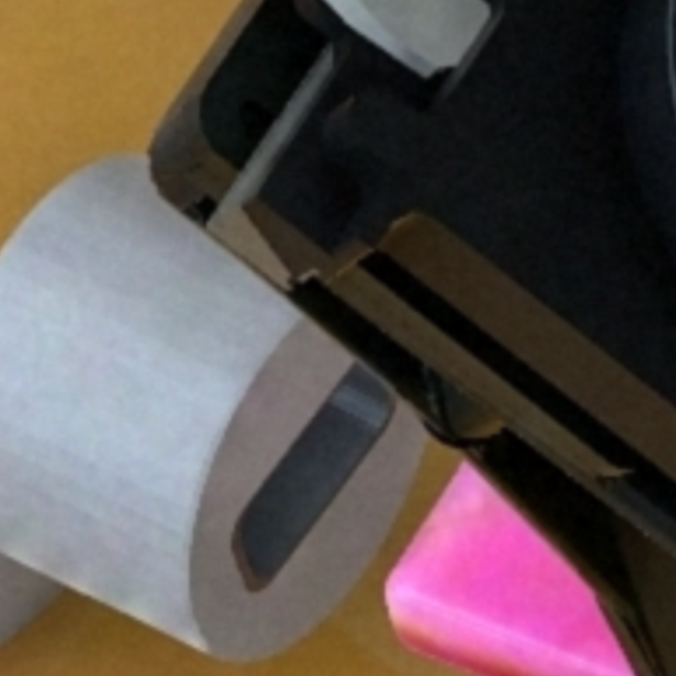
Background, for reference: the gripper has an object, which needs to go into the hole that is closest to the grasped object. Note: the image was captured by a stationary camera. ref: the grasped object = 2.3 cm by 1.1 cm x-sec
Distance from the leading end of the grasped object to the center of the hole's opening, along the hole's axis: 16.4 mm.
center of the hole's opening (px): (315, 468)
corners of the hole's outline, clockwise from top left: (371, 344), (395, 411), (259, 592), (234, 526)
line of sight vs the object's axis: 67°
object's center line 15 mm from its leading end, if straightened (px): (563, 588)
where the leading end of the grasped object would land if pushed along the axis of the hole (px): (301, 463)

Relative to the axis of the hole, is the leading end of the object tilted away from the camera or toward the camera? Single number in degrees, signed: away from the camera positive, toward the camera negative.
-4

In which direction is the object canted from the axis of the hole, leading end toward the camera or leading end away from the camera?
toward

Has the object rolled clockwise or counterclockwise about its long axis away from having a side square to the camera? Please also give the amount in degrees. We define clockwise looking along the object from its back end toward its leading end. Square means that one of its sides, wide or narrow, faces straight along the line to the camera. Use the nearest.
clockwise, 27°

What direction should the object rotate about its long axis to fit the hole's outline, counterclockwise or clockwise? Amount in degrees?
counterclockwise, 2°

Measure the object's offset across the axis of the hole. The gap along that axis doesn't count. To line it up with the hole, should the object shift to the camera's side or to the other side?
the other side

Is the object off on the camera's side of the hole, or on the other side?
the camera's side
